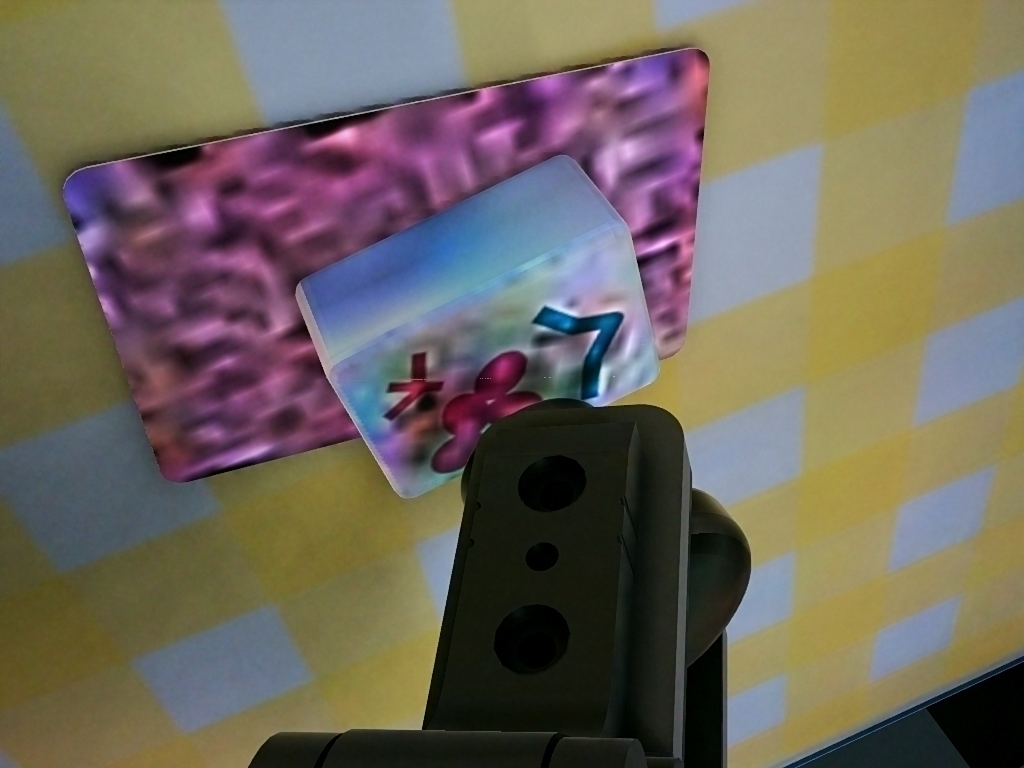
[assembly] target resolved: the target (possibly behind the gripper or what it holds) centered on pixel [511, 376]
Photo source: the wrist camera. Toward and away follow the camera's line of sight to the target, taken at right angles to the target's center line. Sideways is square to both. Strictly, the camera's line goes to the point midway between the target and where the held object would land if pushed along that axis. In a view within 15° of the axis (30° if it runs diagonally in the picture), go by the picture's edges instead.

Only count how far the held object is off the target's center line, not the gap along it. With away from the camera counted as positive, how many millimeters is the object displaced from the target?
2.1 mm

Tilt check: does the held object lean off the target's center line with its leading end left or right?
Left

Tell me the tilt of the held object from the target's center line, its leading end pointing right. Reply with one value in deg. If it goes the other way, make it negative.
-4

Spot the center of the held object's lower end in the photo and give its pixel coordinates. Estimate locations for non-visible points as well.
(533, 460)

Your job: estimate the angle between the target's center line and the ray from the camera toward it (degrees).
46

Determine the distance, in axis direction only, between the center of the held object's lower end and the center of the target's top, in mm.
12.8

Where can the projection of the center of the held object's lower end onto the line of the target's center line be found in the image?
(547, 440)

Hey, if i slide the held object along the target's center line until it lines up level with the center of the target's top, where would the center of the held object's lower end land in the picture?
(497, 396)
